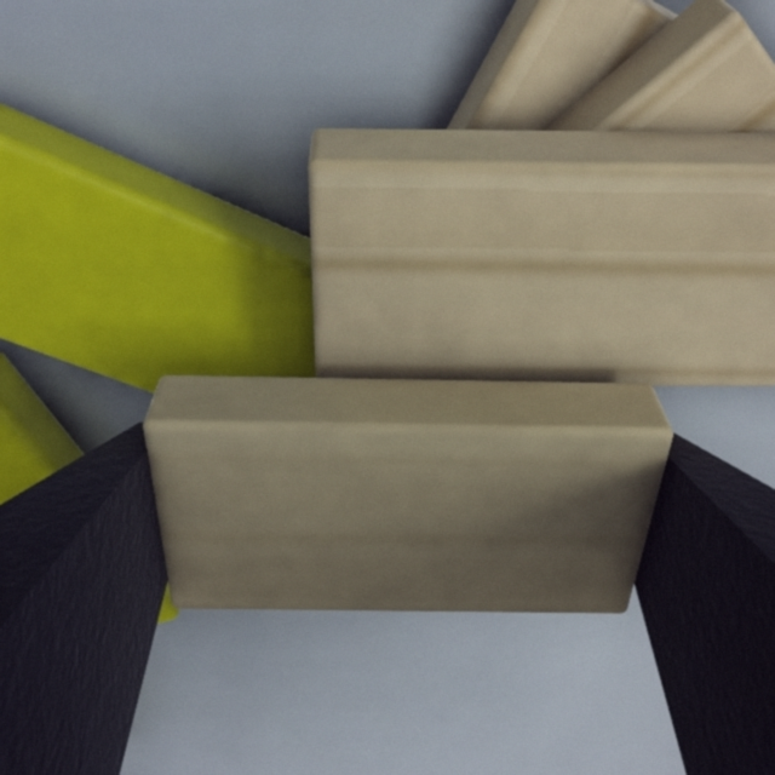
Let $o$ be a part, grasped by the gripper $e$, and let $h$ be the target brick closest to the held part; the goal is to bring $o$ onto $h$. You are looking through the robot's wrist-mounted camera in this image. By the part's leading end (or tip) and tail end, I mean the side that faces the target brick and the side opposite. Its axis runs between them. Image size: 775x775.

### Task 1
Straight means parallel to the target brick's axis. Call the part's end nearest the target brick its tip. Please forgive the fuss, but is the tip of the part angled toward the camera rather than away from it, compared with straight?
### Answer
No

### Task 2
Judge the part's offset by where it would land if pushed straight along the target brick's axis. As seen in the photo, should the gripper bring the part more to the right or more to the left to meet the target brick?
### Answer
It should bring it more to the right.

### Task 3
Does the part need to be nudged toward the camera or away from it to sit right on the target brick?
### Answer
Toward it

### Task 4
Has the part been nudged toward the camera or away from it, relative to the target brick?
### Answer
Away from it
